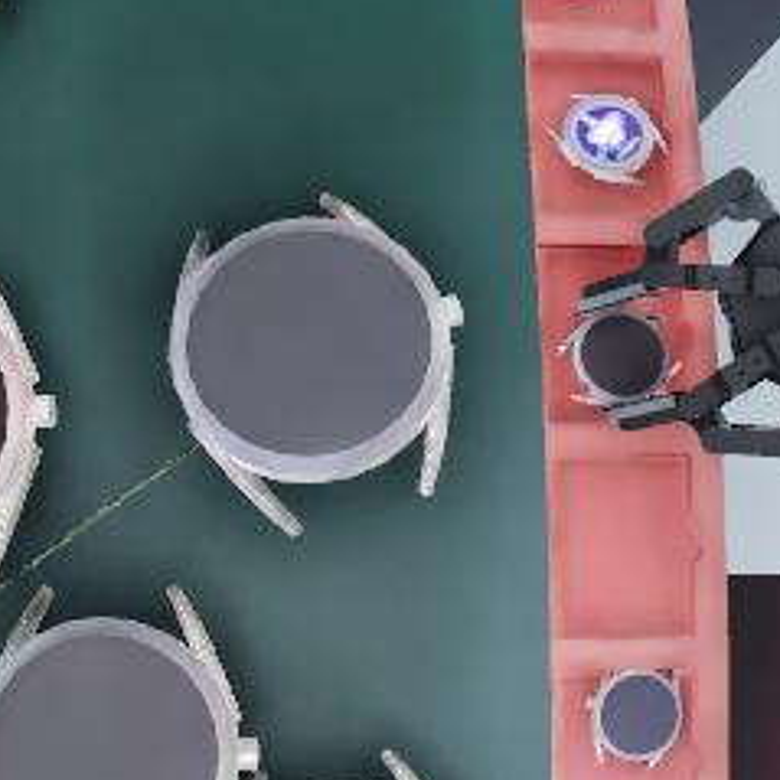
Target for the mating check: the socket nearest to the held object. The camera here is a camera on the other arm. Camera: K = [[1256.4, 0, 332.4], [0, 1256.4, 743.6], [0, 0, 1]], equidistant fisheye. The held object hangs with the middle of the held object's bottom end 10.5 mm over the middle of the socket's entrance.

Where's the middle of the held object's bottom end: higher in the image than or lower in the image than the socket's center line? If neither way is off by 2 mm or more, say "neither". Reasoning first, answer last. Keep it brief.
Leading end at (618, 359), socket at (614, 332)
Gap along the axis ≈ 10.5 mm
Pushed straight in, it lands at (612, 363)
Its miss has a component of 30.6 px toward the bottom of the picture
Scale that way ≈ 1.98 px/mm
Offset = 30.6 / 1.98 = 15.5 mm
Answer: lower
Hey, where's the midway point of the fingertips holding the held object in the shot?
(603, 360)
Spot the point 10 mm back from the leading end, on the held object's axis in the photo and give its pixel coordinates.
(622, 355)
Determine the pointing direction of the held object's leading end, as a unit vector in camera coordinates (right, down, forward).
[0.03, -0.10, 0.99]
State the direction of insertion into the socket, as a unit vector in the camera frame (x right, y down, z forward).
[-0.02, -0.13, 0.99]
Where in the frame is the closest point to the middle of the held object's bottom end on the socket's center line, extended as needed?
(619, 328)
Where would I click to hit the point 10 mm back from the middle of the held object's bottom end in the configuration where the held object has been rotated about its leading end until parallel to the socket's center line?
(623, 356)
